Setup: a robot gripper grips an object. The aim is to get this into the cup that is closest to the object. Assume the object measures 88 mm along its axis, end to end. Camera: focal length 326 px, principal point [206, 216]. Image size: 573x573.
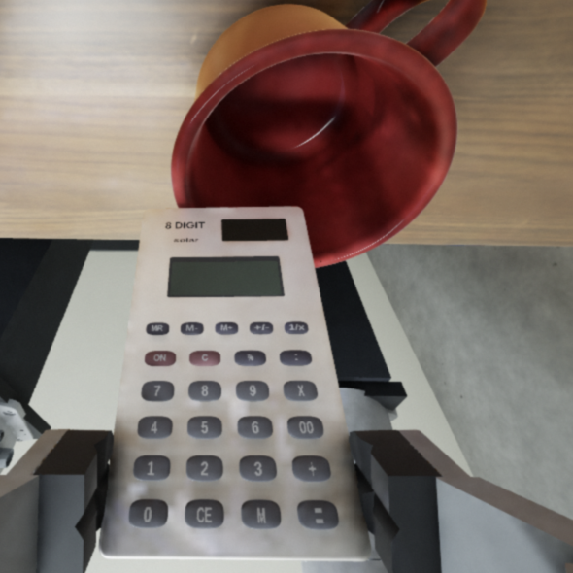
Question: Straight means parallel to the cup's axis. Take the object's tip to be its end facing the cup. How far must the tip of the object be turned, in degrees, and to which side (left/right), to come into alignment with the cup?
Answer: 4 degrees, left

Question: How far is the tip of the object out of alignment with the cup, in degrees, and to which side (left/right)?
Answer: 4 degrees, right

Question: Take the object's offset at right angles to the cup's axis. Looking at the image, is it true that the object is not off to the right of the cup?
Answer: Yes

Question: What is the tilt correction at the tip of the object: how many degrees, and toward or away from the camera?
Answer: 14° away from the camera

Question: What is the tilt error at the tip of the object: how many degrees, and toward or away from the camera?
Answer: 14° toward the camera

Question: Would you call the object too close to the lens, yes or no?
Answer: No

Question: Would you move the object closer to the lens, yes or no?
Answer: Yes
